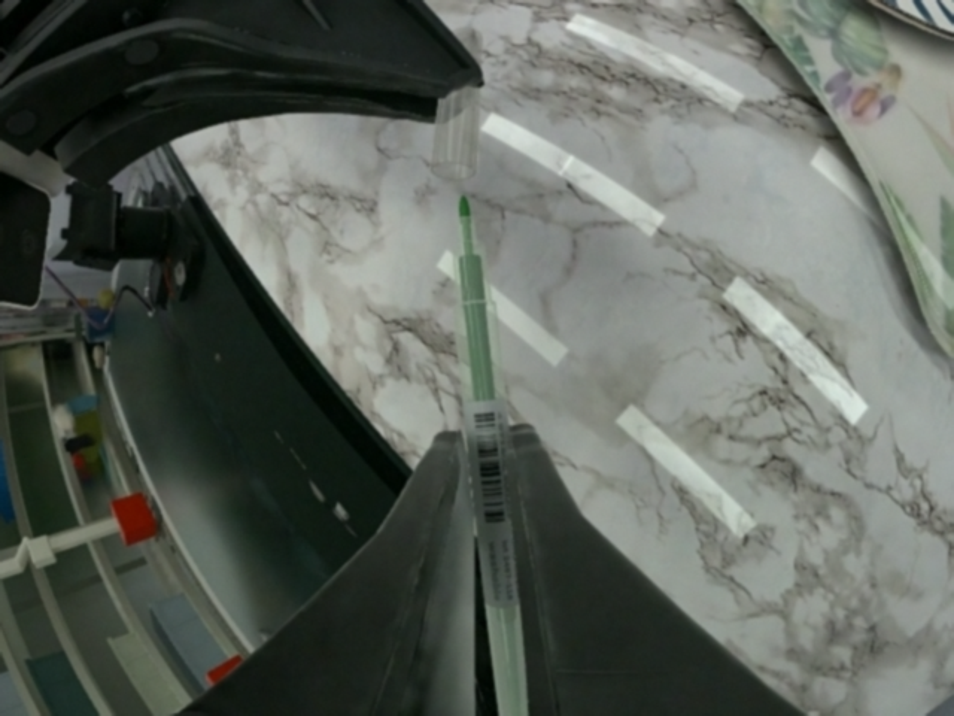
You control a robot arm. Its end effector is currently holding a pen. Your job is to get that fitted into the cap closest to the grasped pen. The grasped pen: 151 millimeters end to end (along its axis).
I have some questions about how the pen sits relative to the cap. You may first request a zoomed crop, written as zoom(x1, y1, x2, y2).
zoom(380, 140, 550, 310)
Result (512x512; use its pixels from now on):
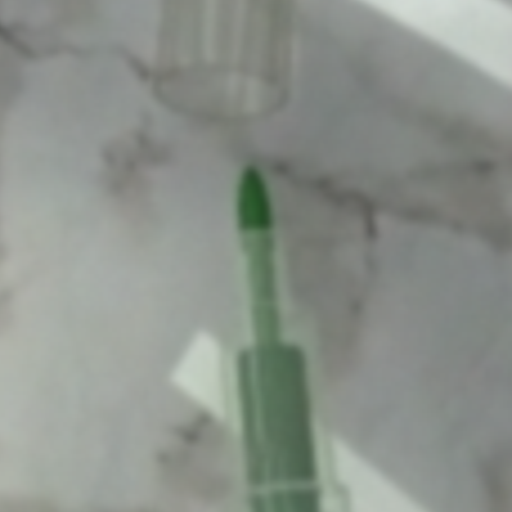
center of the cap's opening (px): x=220, y=94
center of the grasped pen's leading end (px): x=249, y=165
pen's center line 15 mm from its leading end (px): x=268, y=341
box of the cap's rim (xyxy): [162, 70, 279, 116]
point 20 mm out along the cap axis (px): x=202, y=354
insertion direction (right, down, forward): [0.05, -1.00, -0.03]
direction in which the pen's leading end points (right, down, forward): [-0.10, -0.99, 0.05]
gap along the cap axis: 2.4 mm
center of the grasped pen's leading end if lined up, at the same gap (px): x=218, y=123
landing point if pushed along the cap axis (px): x=251, y=138
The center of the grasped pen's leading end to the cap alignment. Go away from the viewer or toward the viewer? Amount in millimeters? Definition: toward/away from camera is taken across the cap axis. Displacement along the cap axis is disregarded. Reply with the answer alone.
8.6 mm toward
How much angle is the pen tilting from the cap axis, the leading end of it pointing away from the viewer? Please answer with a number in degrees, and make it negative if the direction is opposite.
5
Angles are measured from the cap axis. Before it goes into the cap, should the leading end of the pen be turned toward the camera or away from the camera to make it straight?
toward
